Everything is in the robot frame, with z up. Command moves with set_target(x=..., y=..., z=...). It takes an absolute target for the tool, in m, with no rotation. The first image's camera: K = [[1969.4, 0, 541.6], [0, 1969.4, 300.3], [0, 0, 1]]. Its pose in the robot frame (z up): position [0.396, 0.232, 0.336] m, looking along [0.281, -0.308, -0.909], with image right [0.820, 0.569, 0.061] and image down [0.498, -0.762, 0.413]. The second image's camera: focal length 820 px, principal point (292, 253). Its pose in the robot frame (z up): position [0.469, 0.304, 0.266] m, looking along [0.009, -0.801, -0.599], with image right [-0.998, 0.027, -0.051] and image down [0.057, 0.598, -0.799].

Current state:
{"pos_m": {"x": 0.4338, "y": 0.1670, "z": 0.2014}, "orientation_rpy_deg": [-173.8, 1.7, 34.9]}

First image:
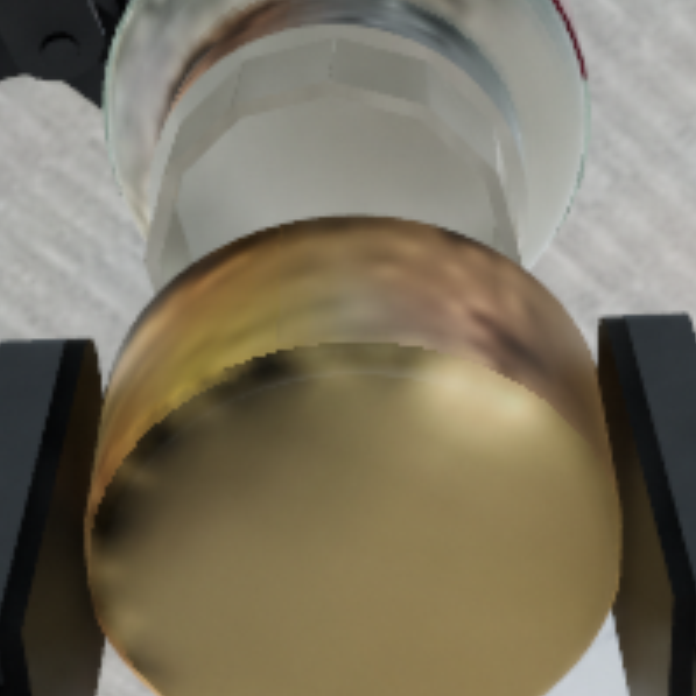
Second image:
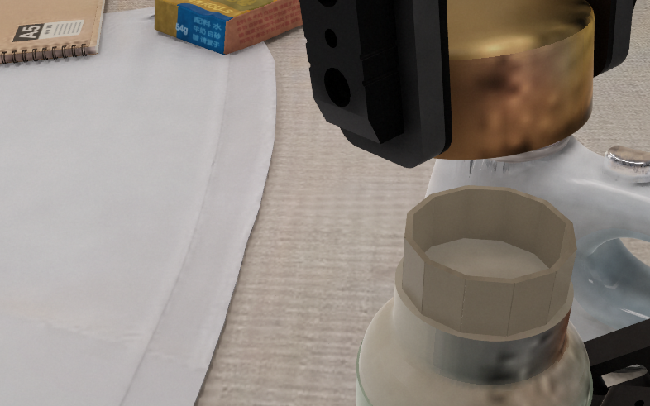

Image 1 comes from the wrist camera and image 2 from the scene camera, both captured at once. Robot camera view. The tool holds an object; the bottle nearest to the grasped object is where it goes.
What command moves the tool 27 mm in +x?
set_target(x=0.4608, y=0.1670, z=0.2014)
